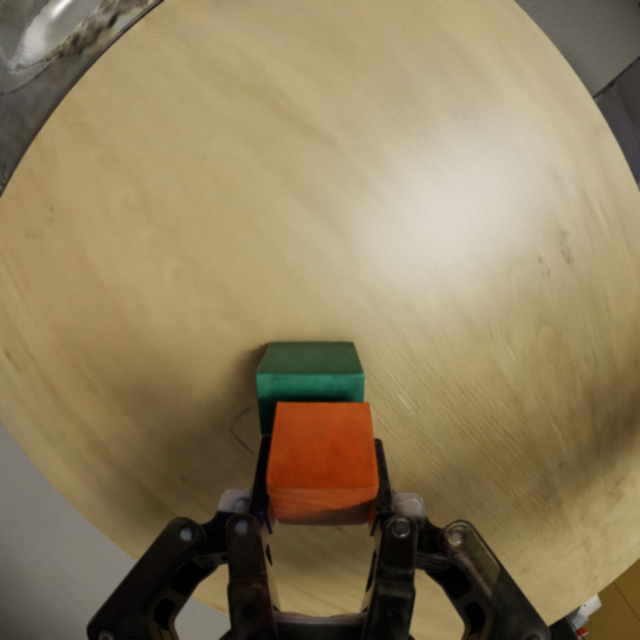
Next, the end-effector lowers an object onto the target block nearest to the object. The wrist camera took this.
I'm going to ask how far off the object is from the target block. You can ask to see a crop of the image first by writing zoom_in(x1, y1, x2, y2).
zoom_in(170, 300, 390, 520)
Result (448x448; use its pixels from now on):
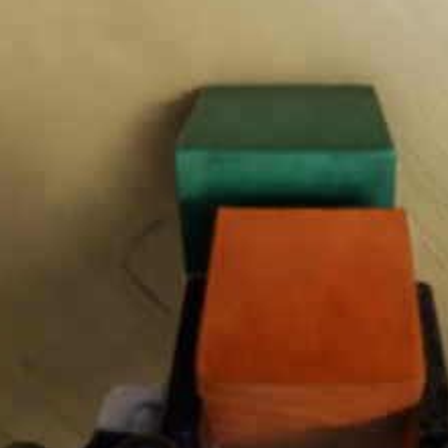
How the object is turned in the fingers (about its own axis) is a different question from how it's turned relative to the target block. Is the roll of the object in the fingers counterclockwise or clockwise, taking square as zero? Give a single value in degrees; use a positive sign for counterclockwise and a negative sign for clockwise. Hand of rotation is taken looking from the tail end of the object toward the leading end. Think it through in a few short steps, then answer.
Across its leading end, its midline runs from [225, 263] to [398, 263]
Square in the fingers, that would run from [225, 262] to [397, 265]
So it's rolled about 1° counterclockwise
So: 1
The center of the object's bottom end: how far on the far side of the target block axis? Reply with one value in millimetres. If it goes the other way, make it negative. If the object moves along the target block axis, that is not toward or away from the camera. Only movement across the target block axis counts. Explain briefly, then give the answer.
Leading end at [311, 264], target block at [286, 247]
Gap along the axis ≈ 7.6 mm
Pushed straight on, it lands at [311, 247]
Its miss has a component of 1.6 px to the near side
Scale that way ≈ 3.58 px/mm
Offset = 1.6 / 3.58 = 0.4 mm
So: -0.4
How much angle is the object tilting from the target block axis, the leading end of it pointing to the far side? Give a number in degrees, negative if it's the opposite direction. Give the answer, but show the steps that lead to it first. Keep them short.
If it were straight, the object would be seen about 33° from end-on
It's seen about 53° from end-on
Its tail end leans 53 - 33 = 20° to the far side, so its leading end points to the near side
So: -20
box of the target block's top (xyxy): [171, 149, 398, 328]
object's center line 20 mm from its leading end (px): [311, 340]
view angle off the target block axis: 32°
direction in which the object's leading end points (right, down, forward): [0.02, -0.54, 0.84]
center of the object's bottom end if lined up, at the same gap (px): [285, 265]
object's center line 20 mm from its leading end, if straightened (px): [311, 319]
